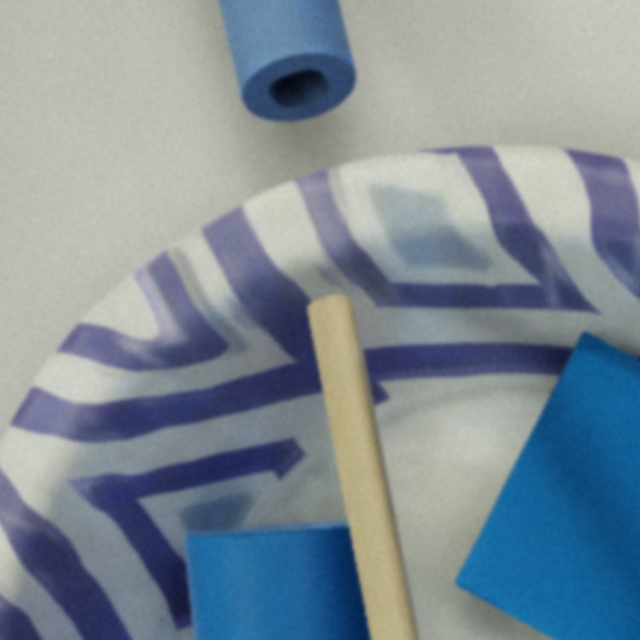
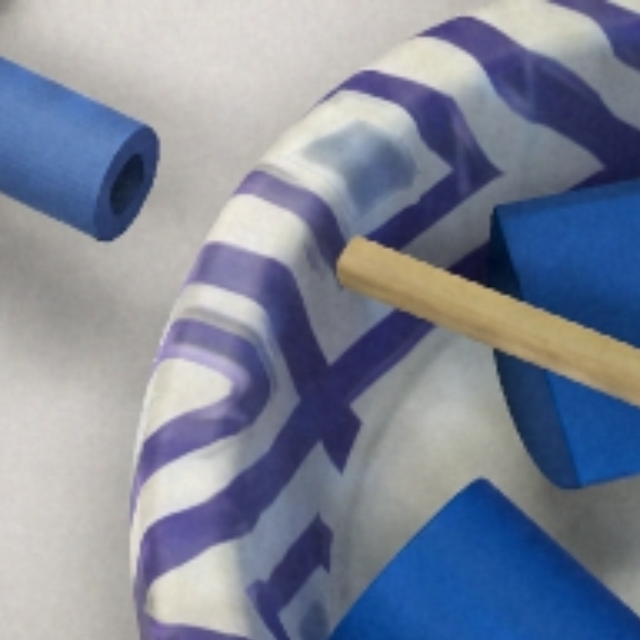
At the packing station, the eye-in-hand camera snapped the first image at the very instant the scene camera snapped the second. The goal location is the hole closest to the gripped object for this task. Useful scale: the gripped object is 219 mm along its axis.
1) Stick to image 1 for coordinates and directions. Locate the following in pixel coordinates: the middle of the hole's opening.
(299, 88)
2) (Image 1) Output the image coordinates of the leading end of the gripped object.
(330, 305)
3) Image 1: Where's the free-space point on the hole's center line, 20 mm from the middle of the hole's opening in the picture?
(335, 238)
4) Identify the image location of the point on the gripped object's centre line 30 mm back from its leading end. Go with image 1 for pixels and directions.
(376, 542)
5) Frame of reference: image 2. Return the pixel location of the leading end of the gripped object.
(347, 260)
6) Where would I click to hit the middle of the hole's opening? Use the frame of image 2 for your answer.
(127, 185)
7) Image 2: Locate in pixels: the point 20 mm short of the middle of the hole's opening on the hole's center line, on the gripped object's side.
(269, 252)
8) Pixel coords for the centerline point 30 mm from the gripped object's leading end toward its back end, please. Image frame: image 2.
(582, 355)
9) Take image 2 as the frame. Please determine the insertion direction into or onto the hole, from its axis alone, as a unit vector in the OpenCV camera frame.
[-0.87, -0.45, 0.20]
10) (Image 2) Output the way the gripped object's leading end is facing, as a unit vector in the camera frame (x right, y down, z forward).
[-0.86, -0.41, 0.31]
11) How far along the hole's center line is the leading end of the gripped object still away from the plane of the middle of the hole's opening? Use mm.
31.1 mm
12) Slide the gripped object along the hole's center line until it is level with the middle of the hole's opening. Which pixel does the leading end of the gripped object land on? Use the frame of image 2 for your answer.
(116, 151)
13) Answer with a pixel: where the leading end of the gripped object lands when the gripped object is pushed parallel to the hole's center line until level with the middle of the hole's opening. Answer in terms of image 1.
(272, 61)
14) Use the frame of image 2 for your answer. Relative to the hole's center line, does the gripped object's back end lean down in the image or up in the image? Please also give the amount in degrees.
Up, 3°
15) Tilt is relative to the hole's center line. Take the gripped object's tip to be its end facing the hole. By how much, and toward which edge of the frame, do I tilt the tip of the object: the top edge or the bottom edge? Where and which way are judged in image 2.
3° toward the top edge
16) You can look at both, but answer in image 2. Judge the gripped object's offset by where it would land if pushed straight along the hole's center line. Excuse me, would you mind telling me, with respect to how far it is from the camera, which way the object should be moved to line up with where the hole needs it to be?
Farther from the camera
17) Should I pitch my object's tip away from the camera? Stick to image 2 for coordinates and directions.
No.
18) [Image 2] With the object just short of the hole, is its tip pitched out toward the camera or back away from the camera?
Back away from the camera
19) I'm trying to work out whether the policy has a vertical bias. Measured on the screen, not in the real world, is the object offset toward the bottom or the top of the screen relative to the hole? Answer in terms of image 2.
Top
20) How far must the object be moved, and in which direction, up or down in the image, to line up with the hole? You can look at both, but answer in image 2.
3.1 mm down
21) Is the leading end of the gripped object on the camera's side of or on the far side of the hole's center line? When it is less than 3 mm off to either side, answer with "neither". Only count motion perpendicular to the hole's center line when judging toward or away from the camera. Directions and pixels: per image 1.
Camera's side
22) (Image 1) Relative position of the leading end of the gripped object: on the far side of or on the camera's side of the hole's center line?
Camera's side
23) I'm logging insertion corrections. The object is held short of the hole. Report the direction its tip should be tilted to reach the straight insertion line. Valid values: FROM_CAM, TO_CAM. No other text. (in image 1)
TO_CAM
